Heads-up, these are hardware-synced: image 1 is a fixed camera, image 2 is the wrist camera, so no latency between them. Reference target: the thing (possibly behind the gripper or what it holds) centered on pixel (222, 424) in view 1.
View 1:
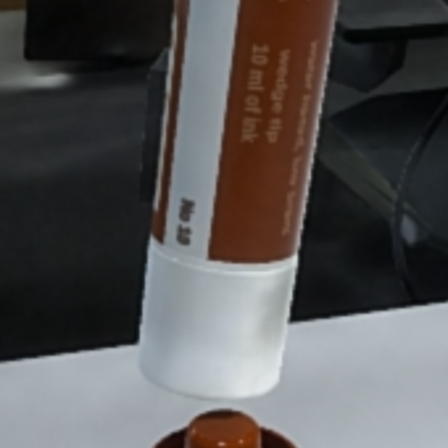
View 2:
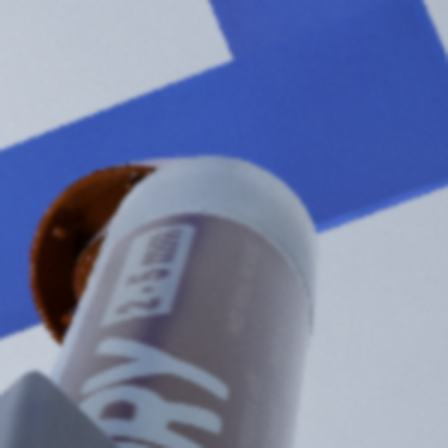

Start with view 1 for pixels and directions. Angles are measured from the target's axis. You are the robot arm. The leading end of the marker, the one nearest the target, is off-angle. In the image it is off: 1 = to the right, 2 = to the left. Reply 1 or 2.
2
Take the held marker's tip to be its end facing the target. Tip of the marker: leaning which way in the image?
Left
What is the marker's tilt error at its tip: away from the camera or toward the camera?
The tip is off by 5° toward the camera.
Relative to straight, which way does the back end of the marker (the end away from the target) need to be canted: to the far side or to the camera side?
Camera side
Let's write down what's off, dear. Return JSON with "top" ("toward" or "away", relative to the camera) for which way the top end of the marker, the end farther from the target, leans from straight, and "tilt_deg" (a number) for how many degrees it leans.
{"top": "away", "tilt_deg": 5}
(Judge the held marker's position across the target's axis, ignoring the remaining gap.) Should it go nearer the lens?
Yes
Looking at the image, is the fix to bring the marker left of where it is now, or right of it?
The fix is to bring it right.
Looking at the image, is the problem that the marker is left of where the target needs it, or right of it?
It's left of it.
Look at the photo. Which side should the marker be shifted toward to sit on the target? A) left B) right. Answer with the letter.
B
